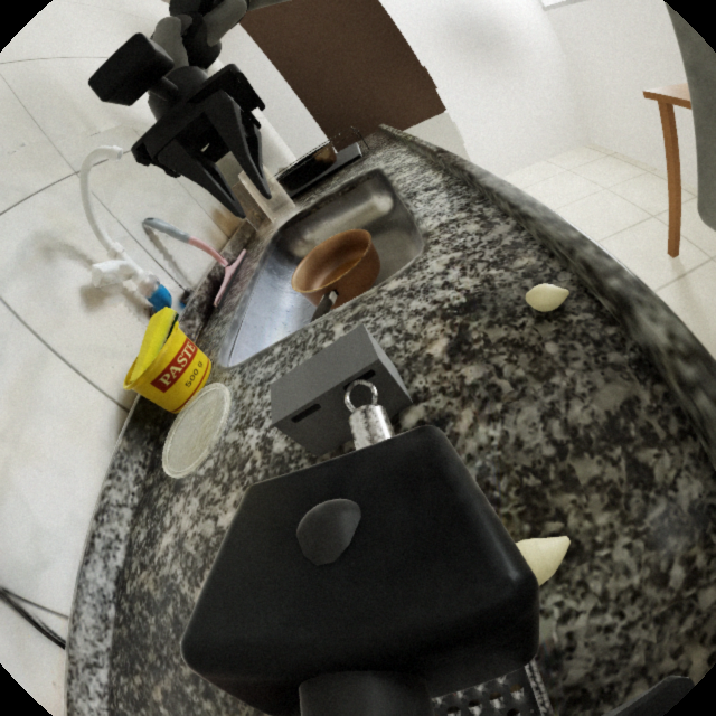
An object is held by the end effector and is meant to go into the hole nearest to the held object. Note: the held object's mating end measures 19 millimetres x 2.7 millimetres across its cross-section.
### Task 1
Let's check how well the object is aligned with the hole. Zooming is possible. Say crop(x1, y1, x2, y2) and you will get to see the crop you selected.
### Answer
crop(290, 340, 420, 470)
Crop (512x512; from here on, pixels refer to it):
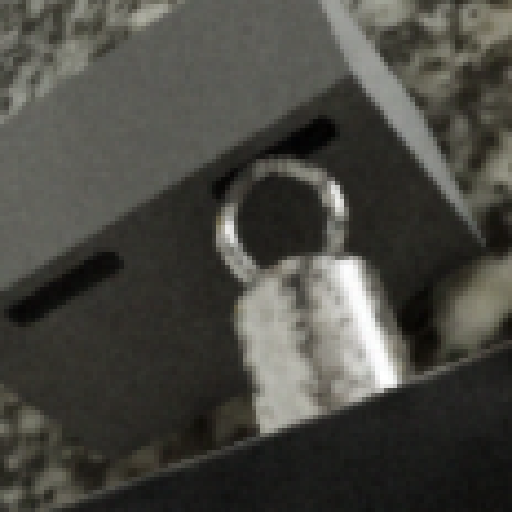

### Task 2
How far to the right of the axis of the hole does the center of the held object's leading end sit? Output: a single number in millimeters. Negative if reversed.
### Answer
-1.8

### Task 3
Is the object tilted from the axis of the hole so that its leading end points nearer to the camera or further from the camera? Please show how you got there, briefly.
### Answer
If it were straight, the object would be seen about 43° from end-on
It's seen about 49° from end-on
Its tail end leans 49 - 43 = 6° further from the camera, so its leading end points nearer to the camera
Answer: Nearer

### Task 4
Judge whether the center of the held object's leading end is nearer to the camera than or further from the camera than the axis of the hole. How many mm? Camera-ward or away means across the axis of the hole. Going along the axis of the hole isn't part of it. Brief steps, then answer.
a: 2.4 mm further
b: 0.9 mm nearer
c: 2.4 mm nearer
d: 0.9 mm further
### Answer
Leading end at (260, 160), hole at (274, 160)
Gap along the axis ≈ 1.5 mm
Pushed straight in, it lands at (258, 153)
Its miss has a component of 11.6 px nearer to the camera
Scale that way ≈ 4.89 px/mm
Offset = 11.6 / 4.89 = 2.4 mm
Answer: c

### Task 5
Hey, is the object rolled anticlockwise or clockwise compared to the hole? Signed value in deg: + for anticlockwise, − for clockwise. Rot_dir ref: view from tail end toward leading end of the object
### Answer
-13

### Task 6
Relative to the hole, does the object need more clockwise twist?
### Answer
No.

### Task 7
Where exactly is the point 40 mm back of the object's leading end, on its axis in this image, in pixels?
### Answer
(331, 381)

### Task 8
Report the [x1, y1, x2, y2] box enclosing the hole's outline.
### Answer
[209, 116, 338, 203]

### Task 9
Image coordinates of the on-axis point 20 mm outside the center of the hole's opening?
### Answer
(306, 253)

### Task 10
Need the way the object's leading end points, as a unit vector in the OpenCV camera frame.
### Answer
[-0.23, -0.67, 0.71]

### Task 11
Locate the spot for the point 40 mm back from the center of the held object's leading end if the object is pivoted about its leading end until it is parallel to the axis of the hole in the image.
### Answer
(329, 364)
